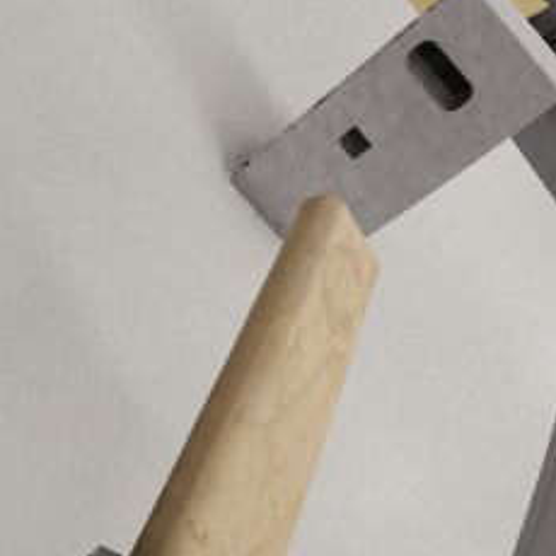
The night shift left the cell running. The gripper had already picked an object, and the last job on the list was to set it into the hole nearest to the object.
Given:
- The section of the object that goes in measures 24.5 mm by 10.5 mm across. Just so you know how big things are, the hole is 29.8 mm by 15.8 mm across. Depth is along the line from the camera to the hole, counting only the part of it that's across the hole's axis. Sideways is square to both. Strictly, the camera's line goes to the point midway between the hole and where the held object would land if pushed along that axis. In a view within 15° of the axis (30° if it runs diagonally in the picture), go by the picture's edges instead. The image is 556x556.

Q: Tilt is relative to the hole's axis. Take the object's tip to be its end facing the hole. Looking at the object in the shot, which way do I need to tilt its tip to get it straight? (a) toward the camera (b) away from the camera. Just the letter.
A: b
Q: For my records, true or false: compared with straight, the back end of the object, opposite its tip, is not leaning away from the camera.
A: False
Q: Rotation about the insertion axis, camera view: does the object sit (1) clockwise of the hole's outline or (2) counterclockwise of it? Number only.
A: 1
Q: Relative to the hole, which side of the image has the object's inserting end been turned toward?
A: Left
